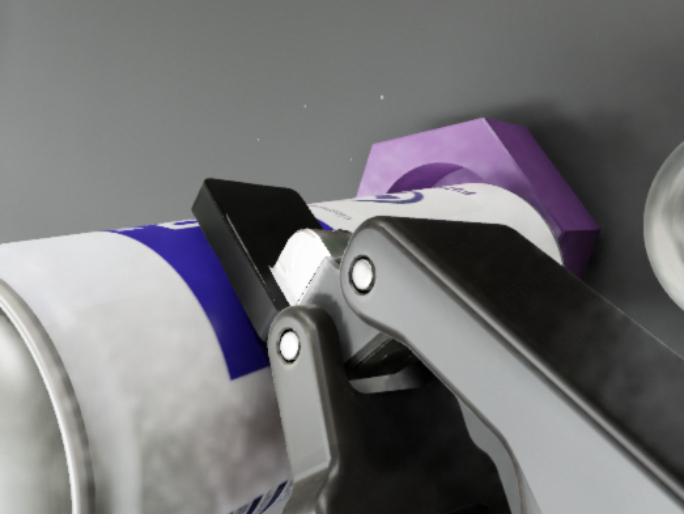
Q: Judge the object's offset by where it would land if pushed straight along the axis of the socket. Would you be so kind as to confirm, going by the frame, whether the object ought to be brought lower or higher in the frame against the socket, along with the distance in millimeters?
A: Higher, 9.6 mm

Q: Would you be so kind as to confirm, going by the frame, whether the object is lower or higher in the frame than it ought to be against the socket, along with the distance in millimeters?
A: Lower, 9.6 mm

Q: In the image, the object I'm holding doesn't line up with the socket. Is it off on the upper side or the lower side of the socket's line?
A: lower

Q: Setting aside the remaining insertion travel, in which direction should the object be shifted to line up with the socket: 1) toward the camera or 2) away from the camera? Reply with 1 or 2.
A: 2

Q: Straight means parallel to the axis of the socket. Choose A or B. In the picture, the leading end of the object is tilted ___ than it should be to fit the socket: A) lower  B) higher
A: B

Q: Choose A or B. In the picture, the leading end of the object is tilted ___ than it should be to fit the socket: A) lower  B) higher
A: B

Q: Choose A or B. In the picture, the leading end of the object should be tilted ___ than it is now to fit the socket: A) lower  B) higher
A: A
